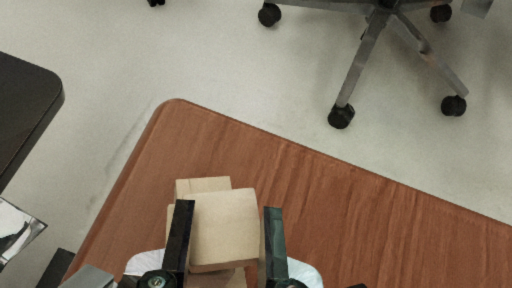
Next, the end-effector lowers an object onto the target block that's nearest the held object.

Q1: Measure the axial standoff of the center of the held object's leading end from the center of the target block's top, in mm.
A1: 4.7 mm
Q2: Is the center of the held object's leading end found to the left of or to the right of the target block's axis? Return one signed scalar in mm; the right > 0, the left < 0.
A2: 7.6
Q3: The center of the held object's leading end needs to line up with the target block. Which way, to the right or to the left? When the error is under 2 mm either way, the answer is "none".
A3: Left
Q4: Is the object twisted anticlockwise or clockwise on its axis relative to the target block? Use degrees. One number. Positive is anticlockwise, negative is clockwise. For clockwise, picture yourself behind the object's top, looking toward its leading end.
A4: 7
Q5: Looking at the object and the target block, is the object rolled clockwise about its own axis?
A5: No
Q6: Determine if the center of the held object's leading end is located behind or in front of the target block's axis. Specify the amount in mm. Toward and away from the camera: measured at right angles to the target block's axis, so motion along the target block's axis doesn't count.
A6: Behind, 3.0 mm
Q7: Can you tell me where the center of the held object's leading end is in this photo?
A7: (221, 234)
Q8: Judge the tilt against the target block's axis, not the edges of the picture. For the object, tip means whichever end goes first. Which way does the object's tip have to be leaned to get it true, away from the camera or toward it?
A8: Toward
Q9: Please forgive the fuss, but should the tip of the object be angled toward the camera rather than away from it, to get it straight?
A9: Yes
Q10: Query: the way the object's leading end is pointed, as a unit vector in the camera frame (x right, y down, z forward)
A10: [-0.11, 0.46, 0.88]
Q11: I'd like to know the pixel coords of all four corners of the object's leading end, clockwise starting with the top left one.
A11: (182, 206), (250, 198), (261, 264), (188, 274)
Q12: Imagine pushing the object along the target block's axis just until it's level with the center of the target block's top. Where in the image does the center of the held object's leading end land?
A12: (219, 237)
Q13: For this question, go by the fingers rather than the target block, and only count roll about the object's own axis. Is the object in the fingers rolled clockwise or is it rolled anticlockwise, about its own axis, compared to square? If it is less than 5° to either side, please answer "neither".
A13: Anticlockwise
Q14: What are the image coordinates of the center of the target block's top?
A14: (200, 237)
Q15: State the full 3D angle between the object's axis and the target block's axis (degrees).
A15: 5°
